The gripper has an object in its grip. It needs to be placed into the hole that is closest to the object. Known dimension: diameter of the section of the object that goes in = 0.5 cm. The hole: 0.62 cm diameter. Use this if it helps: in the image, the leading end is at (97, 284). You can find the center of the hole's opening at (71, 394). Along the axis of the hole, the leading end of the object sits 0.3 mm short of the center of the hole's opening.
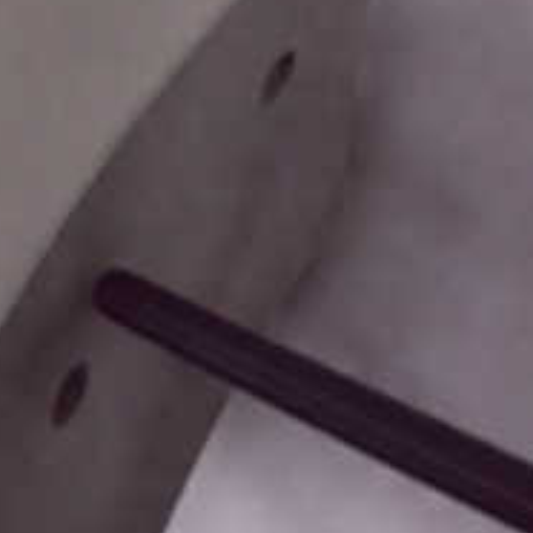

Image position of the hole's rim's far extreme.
(82, 398)
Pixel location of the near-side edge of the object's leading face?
(90, 279)
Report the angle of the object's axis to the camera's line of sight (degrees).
69°
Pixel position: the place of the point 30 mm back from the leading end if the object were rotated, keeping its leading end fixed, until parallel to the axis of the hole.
(409, 436)
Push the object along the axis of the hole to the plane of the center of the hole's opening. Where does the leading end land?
(94, 282)
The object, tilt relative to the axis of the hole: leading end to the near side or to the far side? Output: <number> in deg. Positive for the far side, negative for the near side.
-4
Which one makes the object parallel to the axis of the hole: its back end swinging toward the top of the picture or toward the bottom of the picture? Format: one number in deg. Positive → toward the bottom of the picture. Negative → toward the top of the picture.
0
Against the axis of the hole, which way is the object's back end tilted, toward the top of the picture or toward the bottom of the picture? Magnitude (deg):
0°
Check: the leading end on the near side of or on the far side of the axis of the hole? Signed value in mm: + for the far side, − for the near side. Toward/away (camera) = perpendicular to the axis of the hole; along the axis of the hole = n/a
-6
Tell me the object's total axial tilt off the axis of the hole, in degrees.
4°
